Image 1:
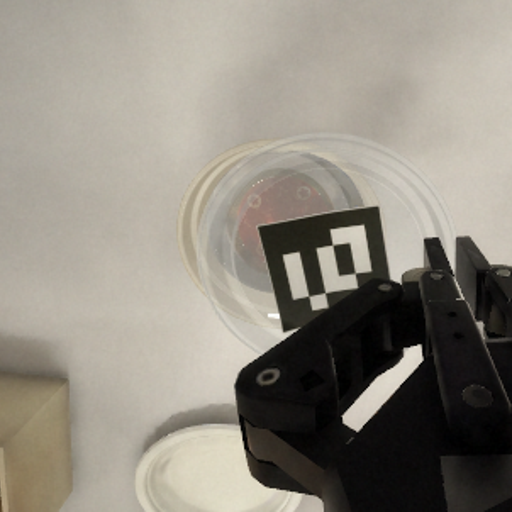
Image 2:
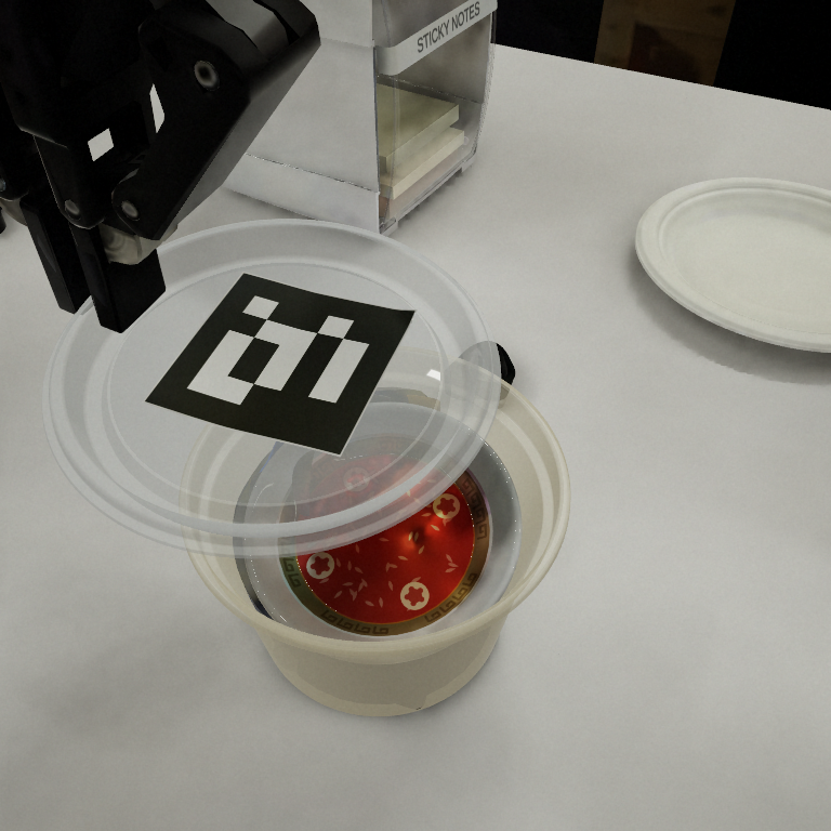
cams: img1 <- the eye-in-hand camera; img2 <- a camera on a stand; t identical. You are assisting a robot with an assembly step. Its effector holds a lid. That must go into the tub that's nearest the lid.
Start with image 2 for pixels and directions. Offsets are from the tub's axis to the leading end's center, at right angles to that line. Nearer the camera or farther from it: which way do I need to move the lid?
Nearer the camera.
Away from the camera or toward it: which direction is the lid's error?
Away from the camera.
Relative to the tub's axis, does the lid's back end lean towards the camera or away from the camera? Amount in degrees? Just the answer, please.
Towards, 4°
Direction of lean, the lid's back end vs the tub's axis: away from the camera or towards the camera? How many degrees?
Towards, 4°
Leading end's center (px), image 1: (331, 258)
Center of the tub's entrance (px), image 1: (284, 243)
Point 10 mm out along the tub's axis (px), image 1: (281, 250)
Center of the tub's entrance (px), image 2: (375, 472)
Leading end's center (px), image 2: (279, 377)
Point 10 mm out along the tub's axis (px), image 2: (374, 449)
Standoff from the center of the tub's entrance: 30 mm
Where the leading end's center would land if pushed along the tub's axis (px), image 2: (291, 448)
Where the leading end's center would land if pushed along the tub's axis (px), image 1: (333, 235)
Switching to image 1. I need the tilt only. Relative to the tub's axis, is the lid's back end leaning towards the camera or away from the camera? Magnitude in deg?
Towards, 1°
